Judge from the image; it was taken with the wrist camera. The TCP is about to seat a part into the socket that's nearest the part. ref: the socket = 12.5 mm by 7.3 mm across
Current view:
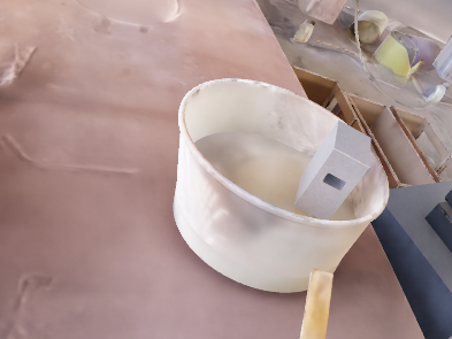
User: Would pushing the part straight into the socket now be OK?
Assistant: No. Twist the part 12° clockwise, as seen from its tail end. Then slide it straight in.

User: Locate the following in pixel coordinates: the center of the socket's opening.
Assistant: [334, 181]

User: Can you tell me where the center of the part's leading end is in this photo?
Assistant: [321, 273]

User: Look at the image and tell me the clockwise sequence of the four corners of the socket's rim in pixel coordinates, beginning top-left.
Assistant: [328, 172], [346, 182], [340, 190], [321, 181]

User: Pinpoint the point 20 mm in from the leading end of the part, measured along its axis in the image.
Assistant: [317, 305]

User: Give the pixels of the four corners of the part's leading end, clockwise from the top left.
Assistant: [313, 267], [334, 273], [330, 280], [310, 274]

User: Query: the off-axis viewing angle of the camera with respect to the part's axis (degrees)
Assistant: 45

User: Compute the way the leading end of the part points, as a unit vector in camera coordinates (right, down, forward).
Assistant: [0.12, -0.67, 0.73]

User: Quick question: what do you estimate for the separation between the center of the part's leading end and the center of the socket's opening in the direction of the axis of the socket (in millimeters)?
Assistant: 74.9

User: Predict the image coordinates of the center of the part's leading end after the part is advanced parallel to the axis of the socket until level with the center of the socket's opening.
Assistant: [334, 181]

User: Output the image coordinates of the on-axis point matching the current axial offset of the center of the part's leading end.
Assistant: [321, 273]

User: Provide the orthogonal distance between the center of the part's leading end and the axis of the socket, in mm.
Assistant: 0.4
